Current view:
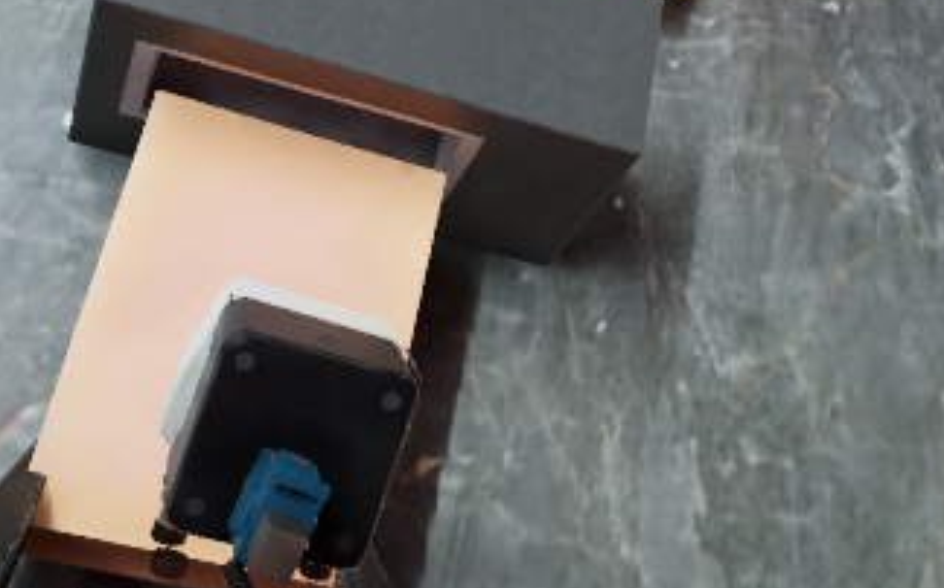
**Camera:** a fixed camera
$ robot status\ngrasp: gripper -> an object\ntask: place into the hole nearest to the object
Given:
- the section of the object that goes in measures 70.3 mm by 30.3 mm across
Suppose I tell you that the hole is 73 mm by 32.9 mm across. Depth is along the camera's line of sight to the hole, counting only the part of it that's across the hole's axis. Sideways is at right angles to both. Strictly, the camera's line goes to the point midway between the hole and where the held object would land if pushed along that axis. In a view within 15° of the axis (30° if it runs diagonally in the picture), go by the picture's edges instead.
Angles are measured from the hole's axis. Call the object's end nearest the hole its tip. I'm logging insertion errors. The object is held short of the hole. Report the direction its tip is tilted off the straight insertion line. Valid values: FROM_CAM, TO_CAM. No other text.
TO_CAM
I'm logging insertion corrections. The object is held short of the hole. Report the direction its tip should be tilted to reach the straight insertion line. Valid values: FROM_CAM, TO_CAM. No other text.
FROM_CAM
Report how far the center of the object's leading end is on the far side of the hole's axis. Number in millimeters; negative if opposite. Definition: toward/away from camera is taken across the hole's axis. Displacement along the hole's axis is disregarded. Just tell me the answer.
10
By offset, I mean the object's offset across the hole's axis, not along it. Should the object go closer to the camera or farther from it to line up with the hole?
Closer
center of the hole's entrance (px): (300, 125)
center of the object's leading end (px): (294, 156)
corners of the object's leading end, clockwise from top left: (157, 89), (447, 171), (416, 216), (142, 141)
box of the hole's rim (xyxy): [139, 49, 464, 193]
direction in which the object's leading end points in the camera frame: [0.10, -0.84, 0.54]
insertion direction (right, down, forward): [0.08, -0.82, 0.57]
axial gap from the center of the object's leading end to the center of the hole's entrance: 3 mm
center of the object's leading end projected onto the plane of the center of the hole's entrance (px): (297, 144)
